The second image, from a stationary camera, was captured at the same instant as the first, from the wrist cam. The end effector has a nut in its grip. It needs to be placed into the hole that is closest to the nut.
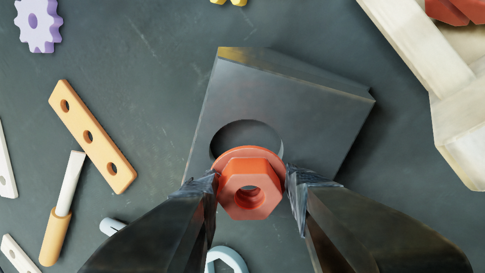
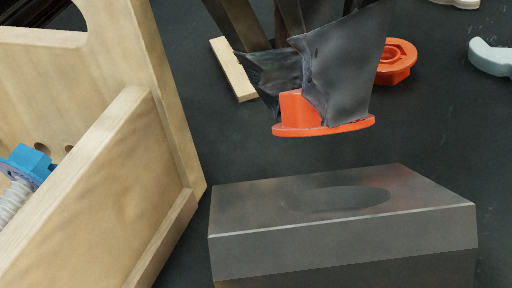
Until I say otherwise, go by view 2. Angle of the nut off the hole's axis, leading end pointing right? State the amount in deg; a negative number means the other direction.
1

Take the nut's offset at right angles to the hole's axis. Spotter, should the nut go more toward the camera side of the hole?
No

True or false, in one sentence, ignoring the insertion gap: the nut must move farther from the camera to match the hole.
True, it must move farther from the camera.

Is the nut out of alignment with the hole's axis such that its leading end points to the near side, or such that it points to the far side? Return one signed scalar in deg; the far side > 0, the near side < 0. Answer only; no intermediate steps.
1

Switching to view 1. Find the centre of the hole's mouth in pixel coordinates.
(246, 152)

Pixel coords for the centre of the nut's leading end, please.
(248, 178)

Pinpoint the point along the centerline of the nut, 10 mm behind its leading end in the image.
(249, 192)

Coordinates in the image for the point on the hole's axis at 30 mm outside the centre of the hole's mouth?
(249, 190)

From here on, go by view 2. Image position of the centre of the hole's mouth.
(336, 198)

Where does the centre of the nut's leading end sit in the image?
(323, 128)

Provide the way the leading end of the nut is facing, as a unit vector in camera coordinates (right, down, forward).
[0.13, 0.98, 0.14]

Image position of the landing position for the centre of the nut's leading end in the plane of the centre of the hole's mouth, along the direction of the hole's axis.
(330, 199)

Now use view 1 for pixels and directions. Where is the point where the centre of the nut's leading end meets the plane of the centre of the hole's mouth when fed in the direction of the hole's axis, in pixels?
(245, 148)
